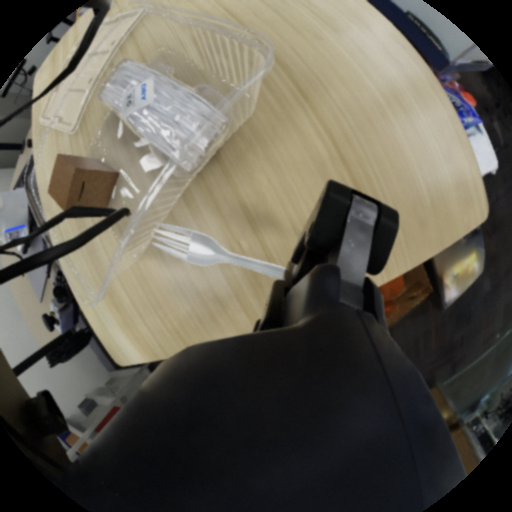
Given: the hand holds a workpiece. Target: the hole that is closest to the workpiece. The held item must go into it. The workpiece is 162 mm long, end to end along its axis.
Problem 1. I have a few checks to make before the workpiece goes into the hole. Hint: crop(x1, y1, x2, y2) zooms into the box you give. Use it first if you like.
crop(10, 70, 230, 290)
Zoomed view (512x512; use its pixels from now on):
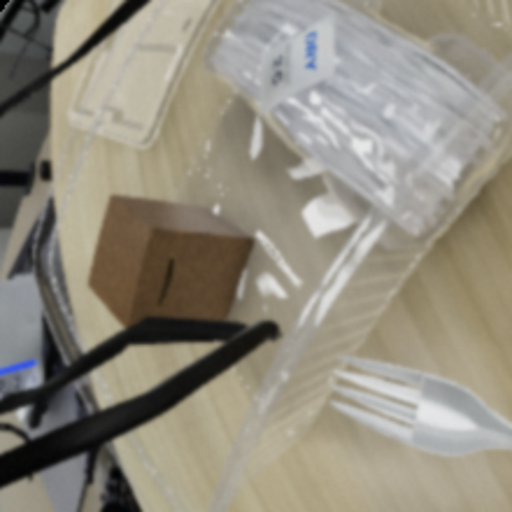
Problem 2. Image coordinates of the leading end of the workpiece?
(332, 378)
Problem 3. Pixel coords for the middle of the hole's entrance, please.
(167, 282)
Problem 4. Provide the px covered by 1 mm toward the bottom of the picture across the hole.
2.0
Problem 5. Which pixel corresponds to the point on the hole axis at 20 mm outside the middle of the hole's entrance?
(185, 299)
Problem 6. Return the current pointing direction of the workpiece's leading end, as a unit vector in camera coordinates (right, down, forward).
[-0.95, -0.31, 0.00]
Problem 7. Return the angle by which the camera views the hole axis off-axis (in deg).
40.2
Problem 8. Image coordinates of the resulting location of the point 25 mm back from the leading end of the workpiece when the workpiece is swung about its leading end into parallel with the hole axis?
(383, 415)
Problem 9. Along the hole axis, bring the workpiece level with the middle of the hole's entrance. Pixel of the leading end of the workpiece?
(166, 251)
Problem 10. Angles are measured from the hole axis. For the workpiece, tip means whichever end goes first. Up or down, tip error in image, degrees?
Down 14.2°
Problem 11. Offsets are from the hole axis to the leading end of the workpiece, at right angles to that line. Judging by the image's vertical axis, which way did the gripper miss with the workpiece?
Up
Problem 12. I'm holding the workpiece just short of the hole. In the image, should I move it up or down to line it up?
down
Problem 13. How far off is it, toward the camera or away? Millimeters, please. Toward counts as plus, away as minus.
+14 mm
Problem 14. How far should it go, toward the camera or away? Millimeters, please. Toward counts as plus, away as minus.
-14 mm
